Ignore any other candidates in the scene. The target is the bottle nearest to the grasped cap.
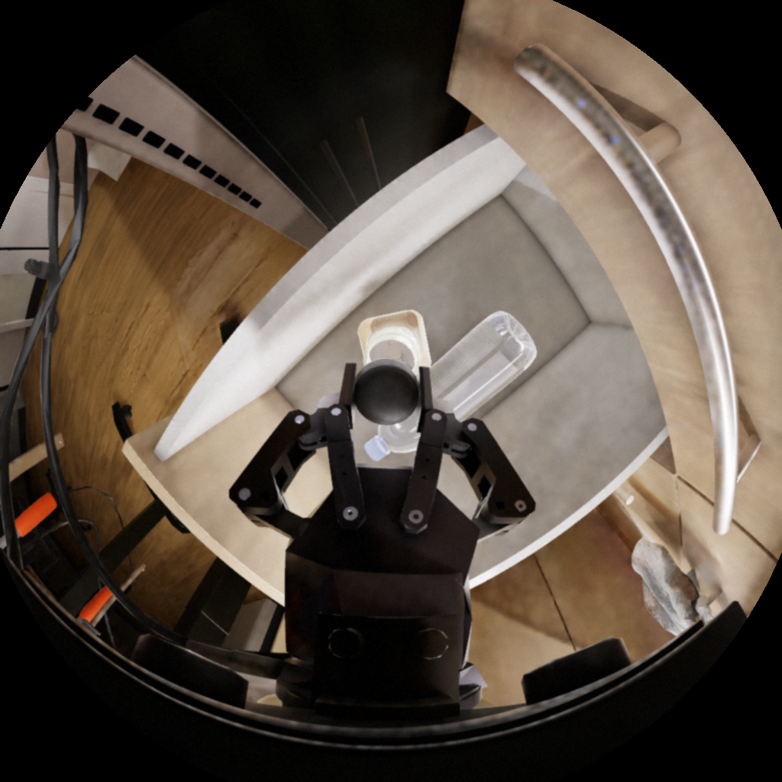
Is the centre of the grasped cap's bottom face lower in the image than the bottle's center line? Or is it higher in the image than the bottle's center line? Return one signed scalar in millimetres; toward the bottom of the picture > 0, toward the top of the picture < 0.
14.8
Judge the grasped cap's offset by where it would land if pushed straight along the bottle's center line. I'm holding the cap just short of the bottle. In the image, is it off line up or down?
down
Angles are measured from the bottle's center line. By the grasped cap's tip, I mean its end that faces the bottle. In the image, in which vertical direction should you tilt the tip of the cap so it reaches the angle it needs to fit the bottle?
Down
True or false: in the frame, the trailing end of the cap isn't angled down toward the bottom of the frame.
False
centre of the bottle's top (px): (390, 364)
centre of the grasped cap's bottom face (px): (386, 387)
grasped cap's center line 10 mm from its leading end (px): (386, 393)
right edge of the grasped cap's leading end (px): (417, 387)
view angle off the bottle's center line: 10.7°
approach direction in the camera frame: [0.04, -0.27, 0.96]
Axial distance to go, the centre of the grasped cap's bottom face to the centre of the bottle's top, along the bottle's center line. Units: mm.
Unclear from nearly end-on: probably 0 to 14 mm. A side view would settle it.
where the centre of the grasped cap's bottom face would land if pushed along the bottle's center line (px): (386, 386)
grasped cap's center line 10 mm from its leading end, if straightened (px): (385, 392)
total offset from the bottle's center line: 15.1 mm
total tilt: 6.5°
